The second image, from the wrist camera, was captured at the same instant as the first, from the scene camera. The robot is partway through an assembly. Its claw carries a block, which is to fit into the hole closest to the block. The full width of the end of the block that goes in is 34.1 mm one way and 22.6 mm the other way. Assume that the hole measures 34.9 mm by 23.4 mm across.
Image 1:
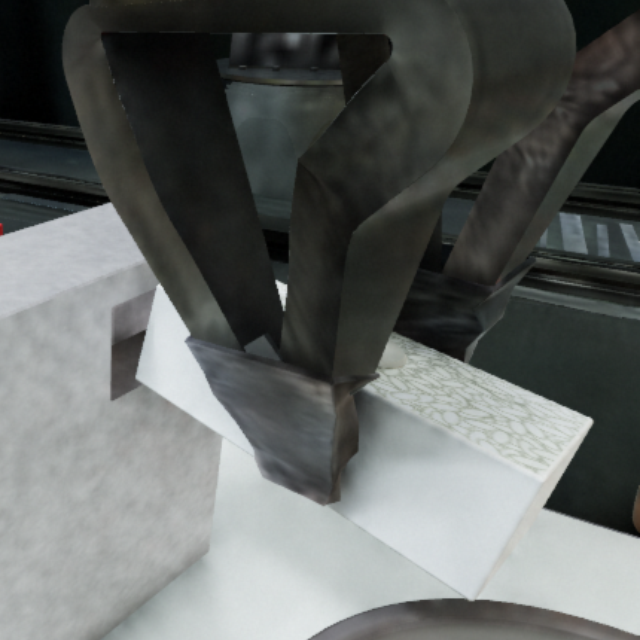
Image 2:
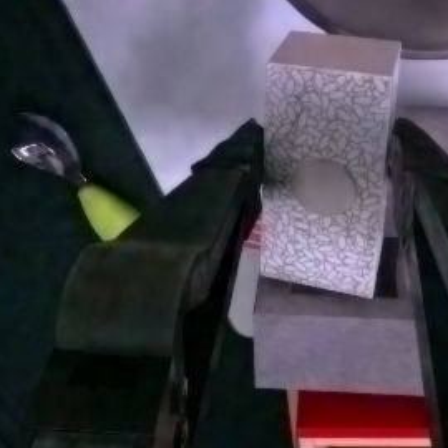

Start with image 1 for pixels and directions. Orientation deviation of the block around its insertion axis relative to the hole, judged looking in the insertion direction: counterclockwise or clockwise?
clockwise
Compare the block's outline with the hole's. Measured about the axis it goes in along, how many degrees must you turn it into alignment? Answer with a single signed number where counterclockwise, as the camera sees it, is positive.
+12 degrees
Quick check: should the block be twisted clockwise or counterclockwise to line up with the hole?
counterclockwise
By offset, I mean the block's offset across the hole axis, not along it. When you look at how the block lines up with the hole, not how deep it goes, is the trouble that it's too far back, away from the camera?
Yes
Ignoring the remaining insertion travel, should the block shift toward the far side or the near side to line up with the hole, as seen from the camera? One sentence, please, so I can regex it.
It should shift toward the near side.
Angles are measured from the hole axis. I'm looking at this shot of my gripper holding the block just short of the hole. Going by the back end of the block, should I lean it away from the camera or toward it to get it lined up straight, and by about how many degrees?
Toward the camera, 2°
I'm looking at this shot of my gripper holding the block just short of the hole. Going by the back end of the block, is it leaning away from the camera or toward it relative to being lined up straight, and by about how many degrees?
Away from the camera, 2°
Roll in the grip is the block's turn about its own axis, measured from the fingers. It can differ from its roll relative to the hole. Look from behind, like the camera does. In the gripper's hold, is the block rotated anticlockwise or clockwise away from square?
It's rotated clockwise by 11 degrees.
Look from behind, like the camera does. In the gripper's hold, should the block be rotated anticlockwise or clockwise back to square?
It should be rotated anticlockwise by 11 degrees.
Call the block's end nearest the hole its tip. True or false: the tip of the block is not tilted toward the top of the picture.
False
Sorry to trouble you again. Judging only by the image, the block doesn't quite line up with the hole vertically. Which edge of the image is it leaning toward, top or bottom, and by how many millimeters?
Top, 4.2 mm
